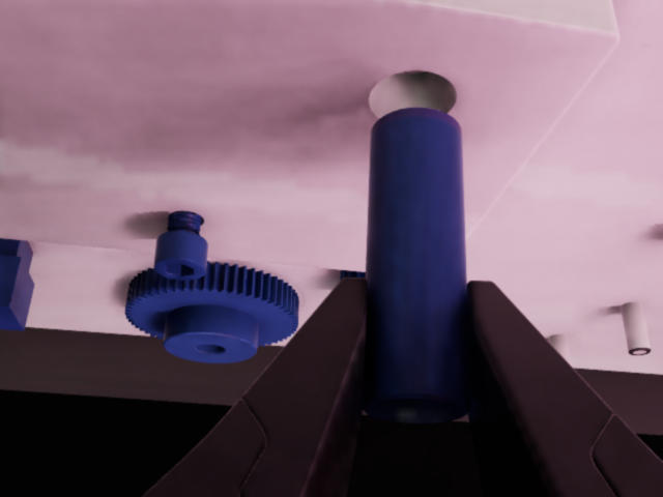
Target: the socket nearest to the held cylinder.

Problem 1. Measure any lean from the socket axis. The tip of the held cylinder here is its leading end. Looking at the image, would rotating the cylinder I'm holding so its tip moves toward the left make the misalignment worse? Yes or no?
No

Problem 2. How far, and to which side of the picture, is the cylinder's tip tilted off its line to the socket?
2° to the right

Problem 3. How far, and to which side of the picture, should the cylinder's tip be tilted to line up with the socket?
2° to the left

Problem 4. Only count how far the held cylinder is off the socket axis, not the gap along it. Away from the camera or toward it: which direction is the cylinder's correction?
Away from the camera.
